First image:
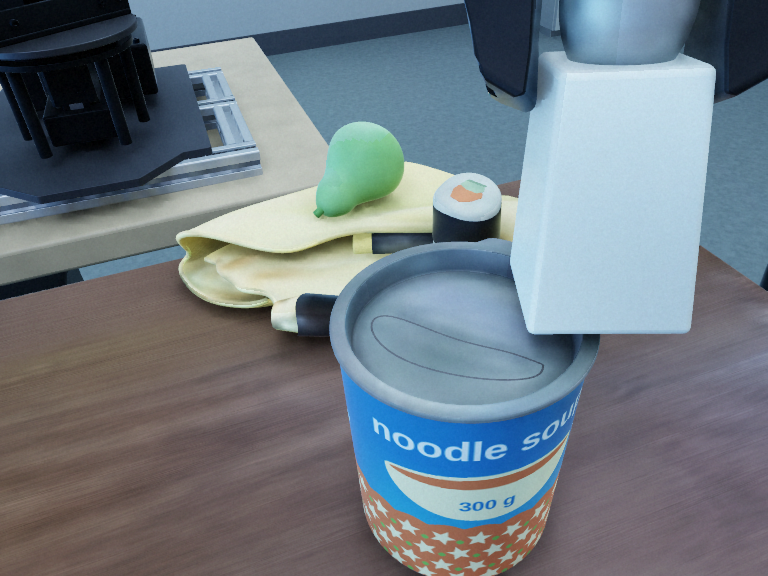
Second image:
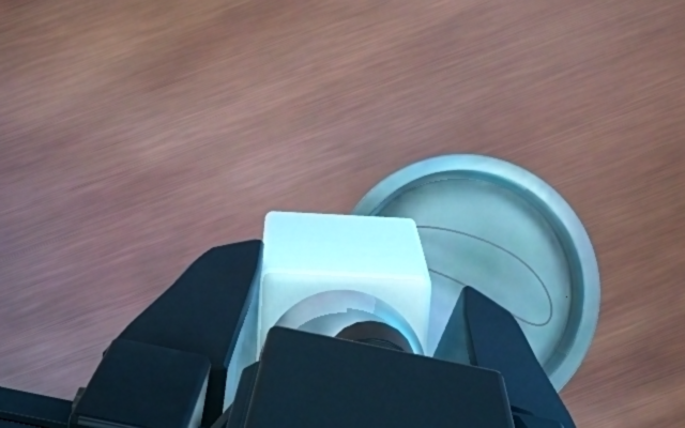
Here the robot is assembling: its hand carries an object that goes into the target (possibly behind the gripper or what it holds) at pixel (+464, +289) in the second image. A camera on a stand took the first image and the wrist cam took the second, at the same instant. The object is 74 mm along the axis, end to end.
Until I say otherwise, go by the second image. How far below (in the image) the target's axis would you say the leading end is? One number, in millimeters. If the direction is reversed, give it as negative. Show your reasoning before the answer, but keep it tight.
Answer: Leading end at [336, 291], target at [464, 289]
Gap along the axis ≈ 4.4 mm
Pushed straight in, it lands at [336, 290]
Its miss has a component of 0.7 px toward the bottom of the picture
Scale that way ≈ 4.15 px/mm
Offset = 0.7 / 4.15 = 0.2 mm
Answer: 0.2

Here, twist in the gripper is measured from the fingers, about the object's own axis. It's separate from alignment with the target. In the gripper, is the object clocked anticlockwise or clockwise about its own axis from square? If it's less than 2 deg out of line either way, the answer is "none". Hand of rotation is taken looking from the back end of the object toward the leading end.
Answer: anticlockwise

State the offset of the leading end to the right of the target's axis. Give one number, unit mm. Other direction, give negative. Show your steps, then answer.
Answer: Leading end at [336, 291], target at [464, 289]
Gap along the axis ≈ 4.4 mm
Pushed straight in, it lands at [336, 290]
Its miss has a component of 128.2 px to the left
Scale that way ≈ 4.13 px/mm
Offset = 128.2 / 4.13 = 31.0 mm
Answer: -31.0

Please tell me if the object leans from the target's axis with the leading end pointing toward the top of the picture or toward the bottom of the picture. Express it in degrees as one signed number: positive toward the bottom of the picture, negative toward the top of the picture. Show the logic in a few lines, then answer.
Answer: Leading end at [336, 291]
30 mm back along its center line: [338, 321]
If it were straight, that would be at [338, 295]
The difference has a component of 26.2 px toward the bottom of the picture
At about 5.12 px/mm, that's 26.2 / 5.12 = 5.1 mm
Its back end leans asin(5.1 / 30) = 10° that way, so its leading end points toward the top of the picture
Answer: -10

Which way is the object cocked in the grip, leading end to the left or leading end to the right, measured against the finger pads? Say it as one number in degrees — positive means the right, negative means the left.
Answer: 0

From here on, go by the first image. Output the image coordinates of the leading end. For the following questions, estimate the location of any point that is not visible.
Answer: [589, 295]

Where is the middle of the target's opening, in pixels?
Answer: [461, 314]

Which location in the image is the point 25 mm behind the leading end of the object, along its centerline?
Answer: [601, 198]

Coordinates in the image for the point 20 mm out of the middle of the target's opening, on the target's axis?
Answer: [463, 248]

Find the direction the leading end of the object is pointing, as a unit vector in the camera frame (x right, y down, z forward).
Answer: [0.05, 0.88, 0.47]

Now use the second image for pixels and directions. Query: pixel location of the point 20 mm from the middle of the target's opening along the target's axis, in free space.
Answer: [481, 292]

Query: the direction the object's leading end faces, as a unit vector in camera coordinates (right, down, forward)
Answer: [-0.02, -0.10, 0.99]

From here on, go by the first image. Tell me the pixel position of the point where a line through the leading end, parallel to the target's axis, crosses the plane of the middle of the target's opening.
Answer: [586, 309]

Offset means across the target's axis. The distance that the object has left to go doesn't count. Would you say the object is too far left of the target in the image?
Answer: No

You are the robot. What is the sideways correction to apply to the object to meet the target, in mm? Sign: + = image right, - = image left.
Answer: -30.1 mm
